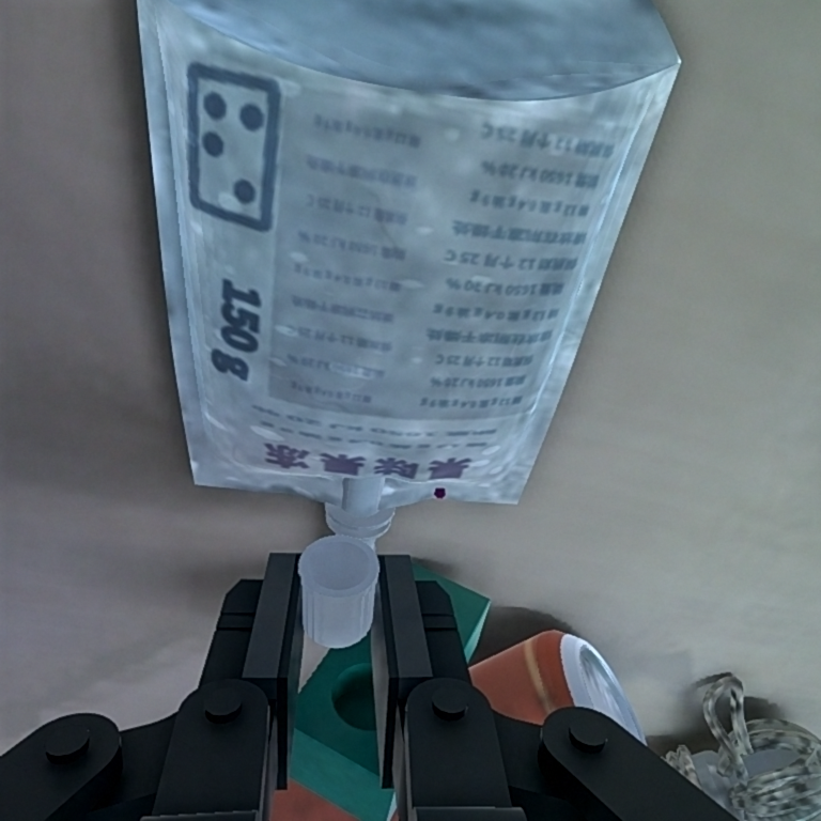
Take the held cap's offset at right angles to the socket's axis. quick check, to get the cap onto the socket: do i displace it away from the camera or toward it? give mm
away from the camera, 0.9 mm
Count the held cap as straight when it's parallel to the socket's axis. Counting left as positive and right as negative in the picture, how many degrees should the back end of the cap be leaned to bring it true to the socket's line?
-4°
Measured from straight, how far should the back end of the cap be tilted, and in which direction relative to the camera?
2°, away from the camera
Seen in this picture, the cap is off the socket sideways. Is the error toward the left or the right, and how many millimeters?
Toward the left, 9.1 mm
